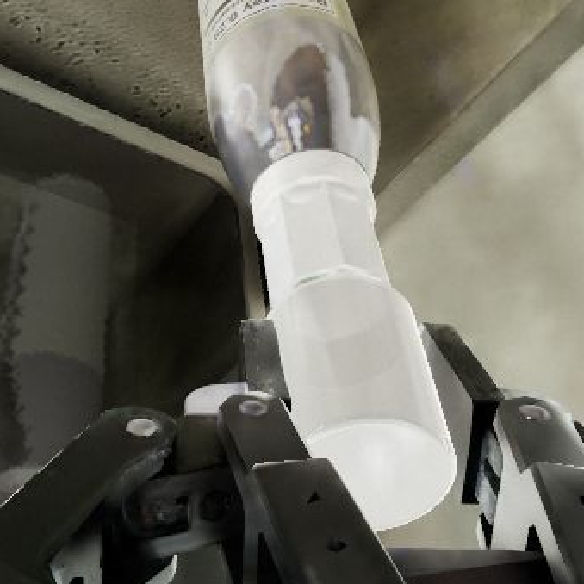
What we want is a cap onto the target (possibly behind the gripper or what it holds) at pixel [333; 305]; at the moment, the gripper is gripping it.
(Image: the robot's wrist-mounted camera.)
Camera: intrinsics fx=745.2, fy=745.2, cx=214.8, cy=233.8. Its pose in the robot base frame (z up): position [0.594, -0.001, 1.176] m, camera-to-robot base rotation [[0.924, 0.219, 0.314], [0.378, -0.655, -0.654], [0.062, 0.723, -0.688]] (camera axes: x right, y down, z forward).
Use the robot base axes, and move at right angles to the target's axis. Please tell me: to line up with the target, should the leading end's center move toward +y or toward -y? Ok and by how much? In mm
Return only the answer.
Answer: +y, 1.5 mm
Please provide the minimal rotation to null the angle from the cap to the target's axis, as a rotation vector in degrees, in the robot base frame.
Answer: [11, 8, 0]
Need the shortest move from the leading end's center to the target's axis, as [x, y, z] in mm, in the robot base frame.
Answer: [-0.7, 1.5, 0.0]
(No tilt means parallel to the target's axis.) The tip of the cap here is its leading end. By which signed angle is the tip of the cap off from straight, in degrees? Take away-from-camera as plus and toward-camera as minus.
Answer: +13°
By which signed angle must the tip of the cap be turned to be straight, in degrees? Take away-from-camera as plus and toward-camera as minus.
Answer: -13°
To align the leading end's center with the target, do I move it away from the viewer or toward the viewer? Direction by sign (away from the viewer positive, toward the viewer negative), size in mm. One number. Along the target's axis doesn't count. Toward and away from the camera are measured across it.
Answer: -1.6
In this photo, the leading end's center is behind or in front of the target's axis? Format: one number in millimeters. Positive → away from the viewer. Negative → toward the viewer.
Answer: +1.6
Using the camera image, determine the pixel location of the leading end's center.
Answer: [338, 336]
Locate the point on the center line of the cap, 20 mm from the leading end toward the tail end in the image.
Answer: [351, 398]
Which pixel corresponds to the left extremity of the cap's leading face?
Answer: [263, 350]
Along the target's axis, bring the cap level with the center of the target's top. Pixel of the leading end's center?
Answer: [332, 309]
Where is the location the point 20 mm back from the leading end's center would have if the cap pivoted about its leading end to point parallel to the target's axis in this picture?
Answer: [354, 411]
